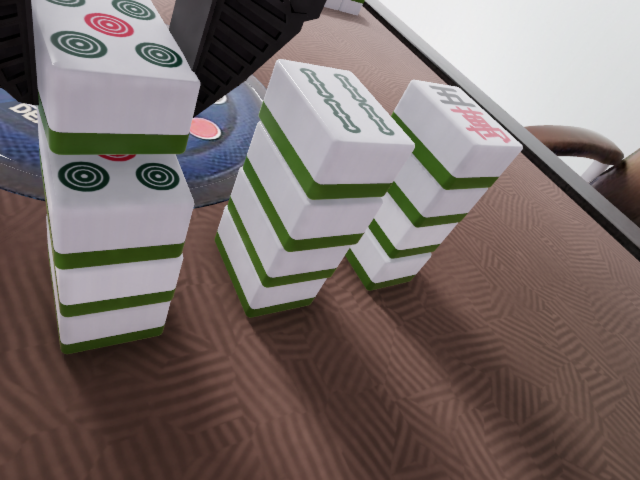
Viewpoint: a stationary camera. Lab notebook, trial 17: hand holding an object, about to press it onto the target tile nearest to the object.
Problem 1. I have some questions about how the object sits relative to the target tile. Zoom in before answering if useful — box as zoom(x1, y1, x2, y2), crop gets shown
zoom(0, 0, 270, 270)
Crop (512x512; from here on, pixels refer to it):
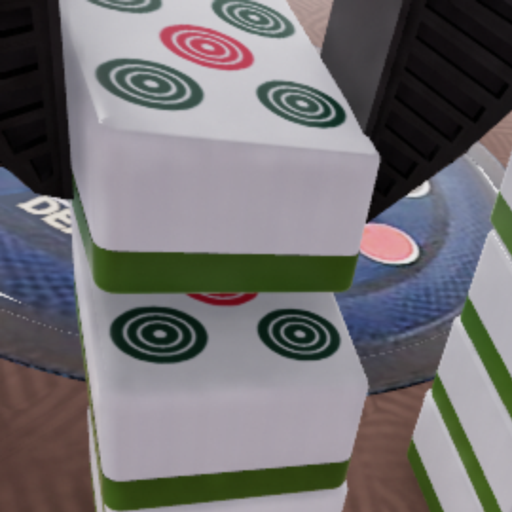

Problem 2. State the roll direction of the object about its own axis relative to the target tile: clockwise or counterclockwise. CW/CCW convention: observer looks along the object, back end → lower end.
counterclockwise

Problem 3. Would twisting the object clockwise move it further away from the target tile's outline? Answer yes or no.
No

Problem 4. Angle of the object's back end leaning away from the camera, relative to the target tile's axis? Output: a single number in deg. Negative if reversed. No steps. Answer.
-1

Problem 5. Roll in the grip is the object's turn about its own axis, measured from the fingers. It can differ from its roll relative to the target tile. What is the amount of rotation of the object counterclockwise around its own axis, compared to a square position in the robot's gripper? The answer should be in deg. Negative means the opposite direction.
5

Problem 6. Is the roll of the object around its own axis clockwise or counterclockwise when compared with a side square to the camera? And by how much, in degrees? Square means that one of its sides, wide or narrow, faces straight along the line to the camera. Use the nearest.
counterclockwise, 14°

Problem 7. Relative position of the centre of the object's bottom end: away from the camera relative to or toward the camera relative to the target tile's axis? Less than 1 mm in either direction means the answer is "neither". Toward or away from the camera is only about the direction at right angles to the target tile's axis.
away

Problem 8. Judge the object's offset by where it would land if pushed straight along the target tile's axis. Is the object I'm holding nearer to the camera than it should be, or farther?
It's farther than it should be.

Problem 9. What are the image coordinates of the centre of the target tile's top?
(217, 280)

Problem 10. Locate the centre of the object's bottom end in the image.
(196, 197)

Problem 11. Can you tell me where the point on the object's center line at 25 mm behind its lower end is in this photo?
(207, 47)

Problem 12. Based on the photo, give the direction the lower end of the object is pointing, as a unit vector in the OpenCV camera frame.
[-0.39, 0.66, 0.65]

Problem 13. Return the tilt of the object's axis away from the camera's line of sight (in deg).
57°

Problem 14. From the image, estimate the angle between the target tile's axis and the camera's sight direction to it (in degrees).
53°

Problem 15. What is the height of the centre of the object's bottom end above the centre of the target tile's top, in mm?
4 mm

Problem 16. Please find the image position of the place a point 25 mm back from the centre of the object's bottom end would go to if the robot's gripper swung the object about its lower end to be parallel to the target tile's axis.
(204, 45)

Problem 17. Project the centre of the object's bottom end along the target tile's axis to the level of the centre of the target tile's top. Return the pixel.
(195, 219)
